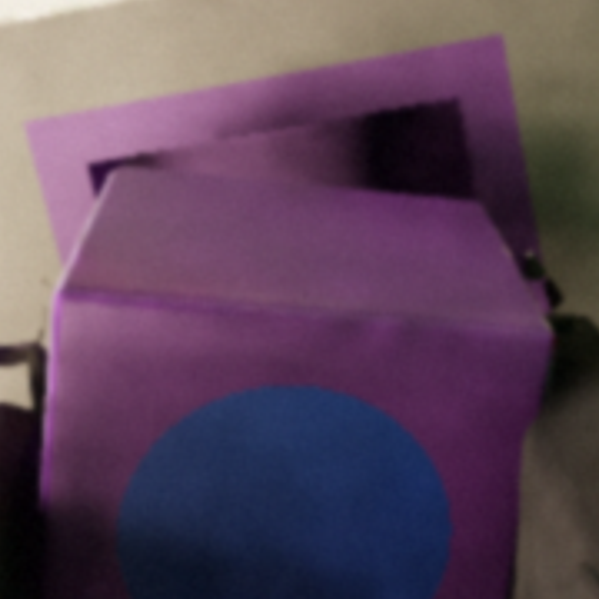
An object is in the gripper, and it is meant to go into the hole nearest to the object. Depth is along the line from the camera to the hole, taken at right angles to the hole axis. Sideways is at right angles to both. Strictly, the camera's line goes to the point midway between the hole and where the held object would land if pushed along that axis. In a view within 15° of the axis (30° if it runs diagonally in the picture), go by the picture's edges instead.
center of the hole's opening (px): [308, 311]
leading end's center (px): [282, 356]
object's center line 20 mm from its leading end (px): [285, 517]
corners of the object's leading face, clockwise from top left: [111, 161], [487, 200], [437, 531], [86, 506]
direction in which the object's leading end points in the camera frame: [-0.09, -0.28, 0.96]
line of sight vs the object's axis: 22°
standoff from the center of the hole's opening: 9.6 mm
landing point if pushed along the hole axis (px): [305, 304]
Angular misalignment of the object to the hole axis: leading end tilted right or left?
left
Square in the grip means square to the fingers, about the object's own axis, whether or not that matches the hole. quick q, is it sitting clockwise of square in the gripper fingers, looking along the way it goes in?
yes
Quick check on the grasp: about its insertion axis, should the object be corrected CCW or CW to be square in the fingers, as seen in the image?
CCW
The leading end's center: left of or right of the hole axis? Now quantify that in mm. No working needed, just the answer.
left, 0.3 mm
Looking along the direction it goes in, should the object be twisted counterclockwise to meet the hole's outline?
Yes.
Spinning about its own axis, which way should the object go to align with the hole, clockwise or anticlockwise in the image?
It should go anticlockwise.
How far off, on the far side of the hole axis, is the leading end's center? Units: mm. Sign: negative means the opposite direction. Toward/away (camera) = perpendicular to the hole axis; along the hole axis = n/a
-0.4
